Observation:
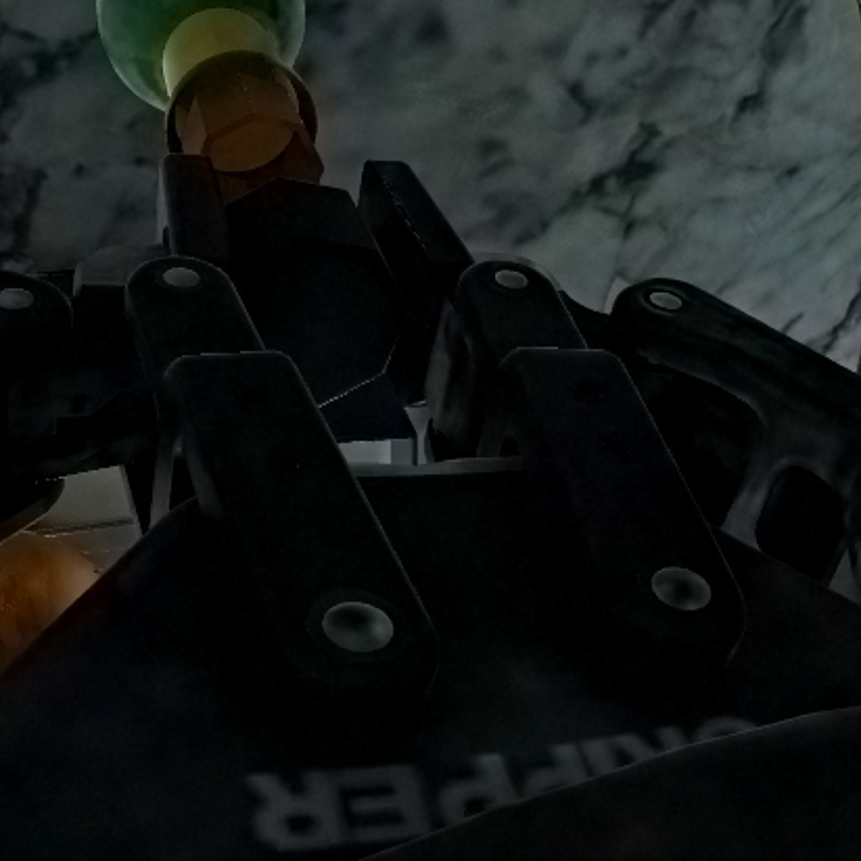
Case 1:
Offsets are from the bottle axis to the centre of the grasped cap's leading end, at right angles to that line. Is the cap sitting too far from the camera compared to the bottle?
Yes

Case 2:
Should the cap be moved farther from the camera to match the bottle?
No
